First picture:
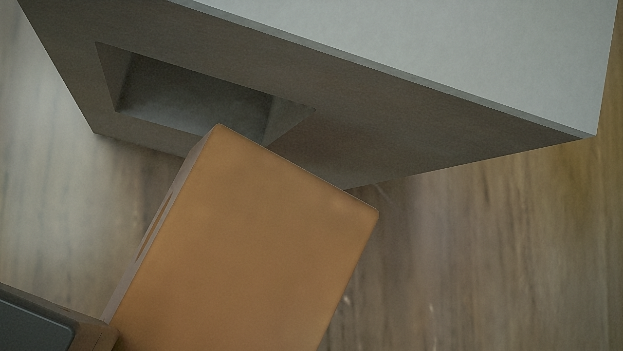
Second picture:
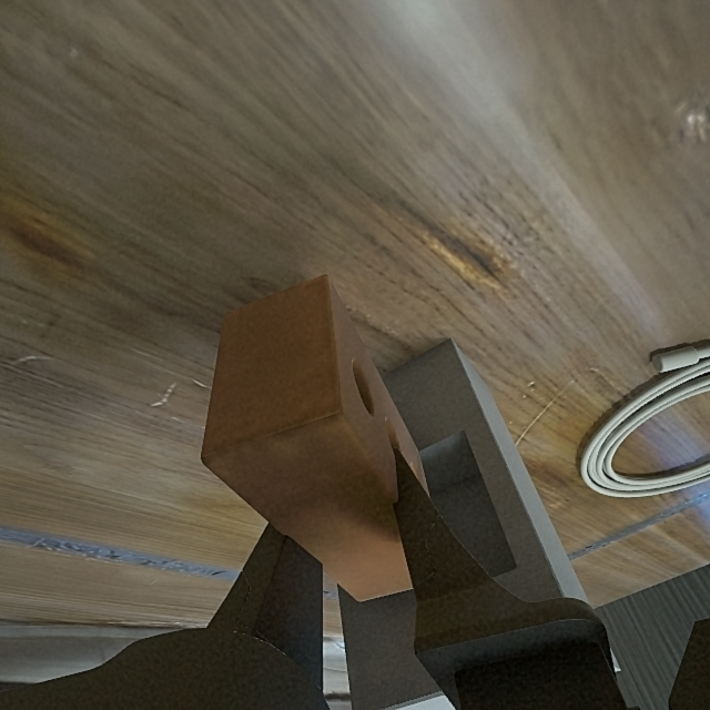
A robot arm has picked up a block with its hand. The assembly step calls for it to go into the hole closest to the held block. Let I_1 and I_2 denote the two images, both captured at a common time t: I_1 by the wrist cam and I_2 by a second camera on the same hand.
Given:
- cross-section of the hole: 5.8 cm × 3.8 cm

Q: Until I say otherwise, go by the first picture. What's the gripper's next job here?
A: Tilt the block's tail end 12.8 degrees to the right, pivoting on its leading end. Move the block 18.7 mm to the left and 1.9 mm toward the viewer. Then guide it straight in.
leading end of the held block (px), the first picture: x=271, y=173
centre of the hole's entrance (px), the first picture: x=197, y=110
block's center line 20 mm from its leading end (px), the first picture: x=229, y=256
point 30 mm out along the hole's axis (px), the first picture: x=159, y=248
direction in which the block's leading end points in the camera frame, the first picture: [0.44, -0.88, 0.16]
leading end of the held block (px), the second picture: x=391, y=520
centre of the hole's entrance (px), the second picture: x=443, y=510
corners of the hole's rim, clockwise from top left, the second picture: x=387, y=466, x=463, y=429, x=517, y=568, x=419, y=604
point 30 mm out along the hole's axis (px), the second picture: x=407, y=482
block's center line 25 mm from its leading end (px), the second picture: x=370, y=491
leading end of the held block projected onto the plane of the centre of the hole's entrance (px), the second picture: x=402, y=527
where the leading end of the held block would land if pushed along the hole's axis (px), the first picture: x=280, y=135
